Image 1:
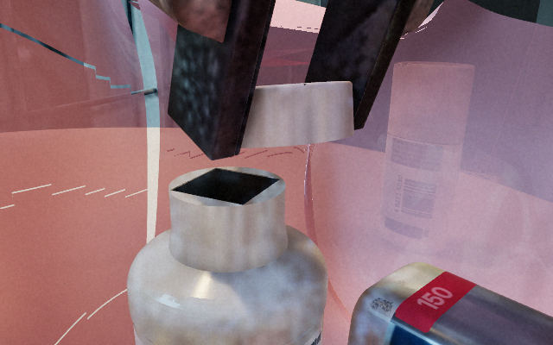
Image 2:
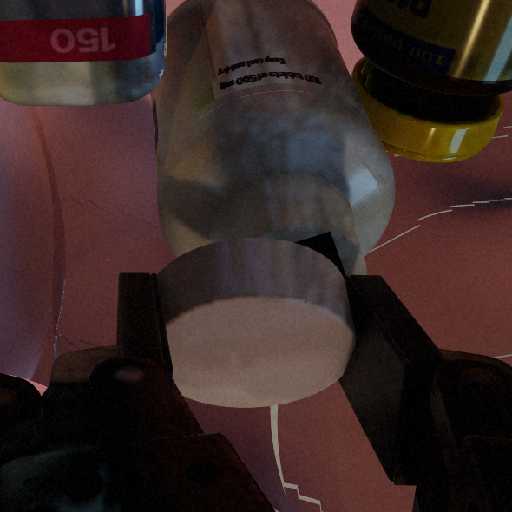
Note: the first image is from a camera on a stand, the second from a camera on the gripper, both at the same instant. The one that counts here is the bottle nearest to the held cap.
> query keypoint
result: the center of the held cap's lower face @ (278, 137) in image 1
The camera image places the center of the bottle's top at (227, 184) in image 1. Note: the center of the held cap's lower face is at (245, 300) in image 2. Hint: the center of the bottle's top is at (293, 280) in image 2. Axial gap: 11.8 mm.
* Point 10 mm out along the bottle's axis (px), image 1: (226, 147)
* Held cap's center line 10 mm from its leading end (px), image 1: (276, 98)
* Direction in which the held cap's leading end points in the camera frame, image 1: [0.07, 0.98, 0.18]
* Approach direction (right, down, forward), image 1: [-0.01, 0.95, 0.31]
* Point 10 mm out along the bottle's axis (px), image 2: (302, 315)
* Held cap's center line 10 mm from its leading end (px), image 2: (249, 343)
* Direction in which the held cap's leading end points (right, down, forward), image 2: [0.04, -0.74, 0.67]
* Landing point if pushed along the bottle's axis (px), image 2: (238, 260)
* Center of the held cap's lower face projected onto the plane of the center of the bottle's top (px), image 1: (278, 180)
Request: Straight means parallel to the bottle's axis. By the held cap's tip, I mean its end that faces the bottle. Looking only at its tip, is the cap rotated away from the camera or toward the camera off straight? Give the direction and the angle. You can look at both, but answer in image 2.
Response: Toward the camera, 8°
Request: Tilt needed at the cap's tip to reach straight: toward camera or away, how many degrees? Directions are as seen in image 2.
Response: Away, 8°
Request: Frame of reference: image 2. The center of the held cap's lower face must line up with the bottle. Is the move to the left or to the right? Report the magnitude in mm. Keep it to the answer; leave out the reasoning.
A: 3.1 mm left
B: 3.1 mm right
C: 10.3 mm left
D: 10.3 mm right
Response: D
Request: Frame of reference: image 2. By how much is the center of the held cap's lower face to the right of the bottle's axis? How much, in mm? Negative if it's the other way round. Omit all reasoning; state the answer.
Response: -10.3
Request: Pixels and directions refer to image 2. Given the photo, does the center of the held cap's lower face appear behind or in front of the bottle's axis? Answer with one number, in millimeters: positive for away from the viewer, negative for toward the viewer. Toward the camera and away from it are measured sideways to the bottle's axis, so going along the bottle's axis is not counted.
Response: -9.0
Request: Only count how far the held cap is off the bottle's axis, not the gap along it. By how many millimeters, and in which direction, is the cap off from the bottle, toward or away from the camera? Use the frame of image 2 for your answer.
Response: 9.0 mm toward the camera
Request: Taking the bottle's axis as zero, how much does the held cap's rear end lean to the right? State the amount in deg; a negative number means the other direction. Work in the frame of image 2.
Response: -4
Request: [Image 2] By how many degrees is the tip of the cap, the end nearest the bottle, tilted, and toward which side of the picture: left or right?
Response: 4° to the right
